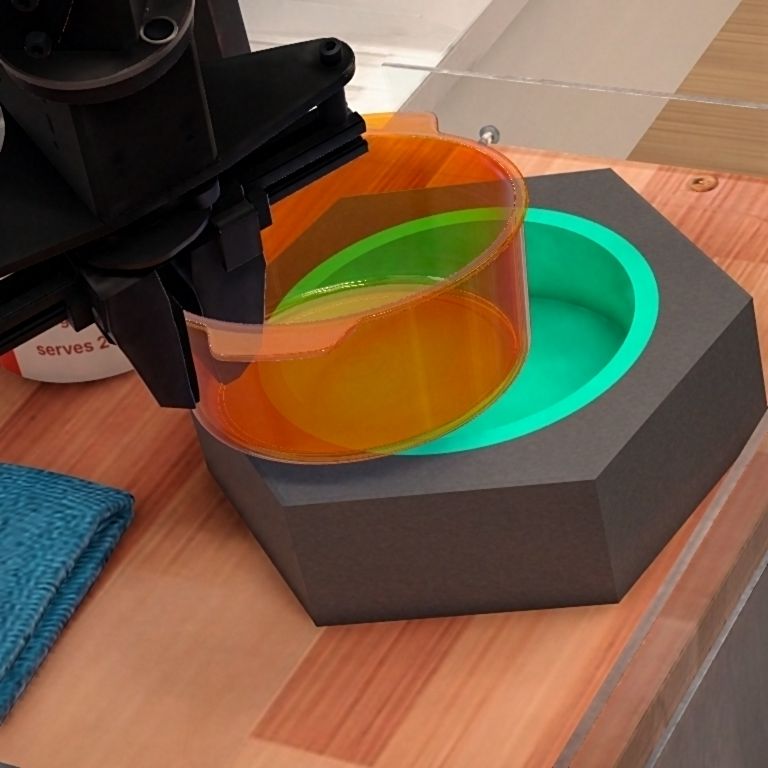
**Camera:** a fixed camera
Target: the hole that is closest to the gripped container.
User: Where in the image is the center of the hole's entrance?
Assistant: (456, 324)

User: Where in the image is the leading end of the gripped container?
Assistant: (362, 372)

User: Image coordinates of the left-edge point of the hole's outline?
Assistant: (280, 365)

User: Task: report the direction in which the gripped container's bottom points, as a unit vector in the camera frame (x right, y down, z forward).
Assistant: [0.18, 0.83, 0.52]

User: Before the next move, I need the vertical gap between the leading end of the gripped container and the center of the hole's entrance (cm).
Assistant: 0.39 cm

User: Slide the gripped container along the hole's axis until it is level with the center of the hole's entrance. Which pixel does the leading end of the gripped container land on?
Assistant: (365, 386)

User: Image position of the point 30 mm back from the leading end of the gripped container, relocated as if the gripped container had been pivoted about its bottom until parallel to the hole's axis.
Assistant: (335, 266)

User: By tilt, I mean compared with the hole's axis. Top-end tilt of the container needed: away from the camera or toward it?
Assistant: The top end needs tilting 5° toward the camera.

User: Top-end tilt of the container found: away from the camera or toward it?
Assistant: The top end is tilted 5° away from the camera.

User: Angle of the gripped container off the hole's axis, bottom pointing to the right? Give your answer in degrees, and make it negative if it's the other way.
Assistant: -1

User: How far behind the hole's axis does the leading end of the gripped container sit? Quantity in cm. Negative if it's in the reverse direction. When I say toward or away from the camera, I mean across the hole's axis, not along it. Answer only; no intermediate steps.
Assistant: -1.54

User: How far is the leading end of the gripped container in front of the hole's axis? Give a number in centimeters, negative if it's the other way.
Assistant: 1.54
